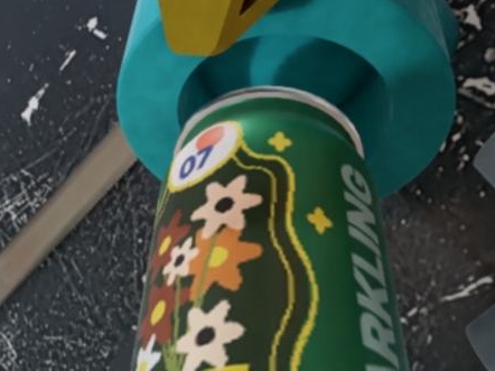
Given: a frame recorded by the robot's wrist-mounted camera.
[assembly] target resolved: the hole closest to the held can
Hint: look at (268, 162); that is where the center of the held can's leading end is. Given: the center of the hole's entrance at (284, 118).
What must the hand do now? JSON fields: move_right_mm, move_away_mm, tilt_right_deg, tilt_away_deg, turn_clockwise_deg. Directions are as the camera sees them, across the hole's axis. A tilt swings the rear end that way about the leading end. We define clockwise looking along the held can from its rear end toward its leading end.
{"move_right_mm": 4.4, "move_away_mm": -7.6, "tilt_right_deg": -1, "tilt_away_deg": 7, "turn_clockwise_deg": 0}
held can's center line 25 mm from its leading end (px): (268, 228)
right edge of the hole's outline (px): (392, 119)
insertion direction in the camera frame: [0.04, -0.69, 0.72]
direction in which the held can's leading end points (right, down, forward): [0.02, -0.60, 0.80]
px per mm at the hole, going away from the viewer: 2.5
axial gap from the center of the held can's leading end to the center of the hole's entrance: 10 mm
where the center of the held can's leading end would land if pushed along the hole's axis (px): (268, 136)
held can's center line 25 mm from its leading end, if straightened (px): (266, 235)
